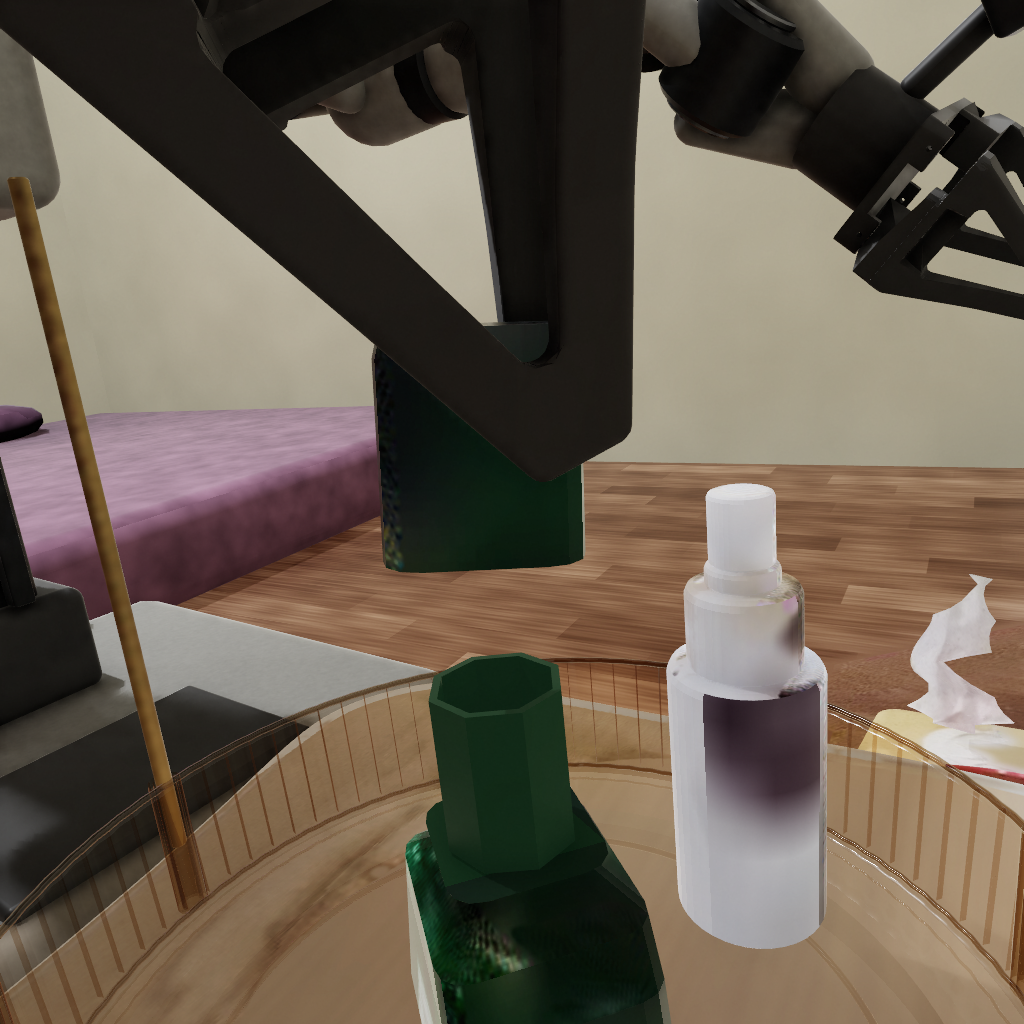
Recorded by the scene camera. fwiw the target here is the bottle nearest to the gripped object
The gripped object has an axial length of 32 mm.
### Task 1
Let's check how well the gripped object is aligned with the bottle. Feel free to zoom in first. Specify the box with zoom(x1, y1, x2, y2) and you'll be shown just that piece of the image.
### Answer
zoom(290, 340, 770, 820)
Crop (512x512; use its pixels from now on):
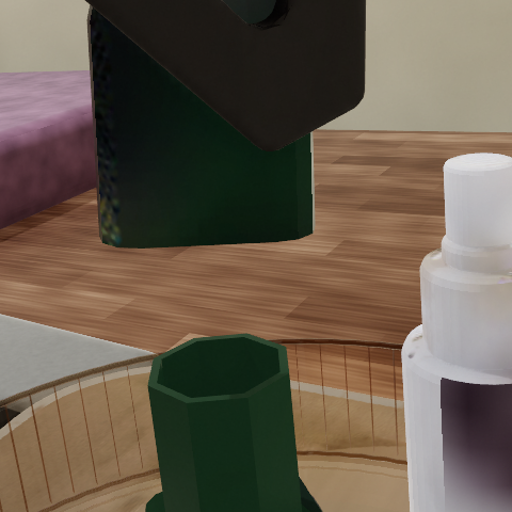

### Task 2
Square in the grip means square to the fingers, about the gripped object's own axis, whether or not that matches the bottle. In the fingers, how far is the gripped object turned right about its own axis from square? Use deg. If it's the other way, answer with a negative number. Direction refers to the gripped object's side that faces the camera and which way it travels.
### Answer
-9

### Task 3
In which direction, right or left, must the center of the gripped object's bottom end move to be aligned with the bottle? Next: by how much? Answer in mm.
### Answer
left, 0.8 mm

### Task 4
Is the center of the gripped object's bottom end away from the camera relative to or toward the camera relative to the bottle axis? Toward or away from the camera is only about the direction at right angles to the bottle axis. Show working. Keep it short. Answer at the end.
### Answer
Bottom at (206,212), bottle at (219,365)
Gap along the axis ≈ 28.2 mm
Pushed straight on, it lands at (226,388)
Its miss has a component of 24.1 px toward the camera
Scale that way ≈ 3.03 px/mm
Offset = 24.1 / 3.03 = 8.0 mm
Answer: toward

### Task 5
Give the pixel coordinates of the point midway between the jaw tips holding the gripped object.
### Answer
(283,106)

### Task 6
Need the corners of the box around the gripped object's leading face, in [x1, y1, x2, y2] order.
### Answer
[94, 182, 321, 250]

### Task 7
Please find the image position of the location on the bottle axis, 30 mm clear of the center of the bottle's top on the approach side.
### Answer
(198,186)

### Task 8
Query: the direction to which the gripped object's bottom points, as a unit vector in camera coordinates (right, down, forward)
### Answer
[0.03, 0.97, 0.25]

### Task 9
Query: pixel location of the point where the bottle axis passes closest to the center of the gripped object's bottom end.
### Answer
(199,198)
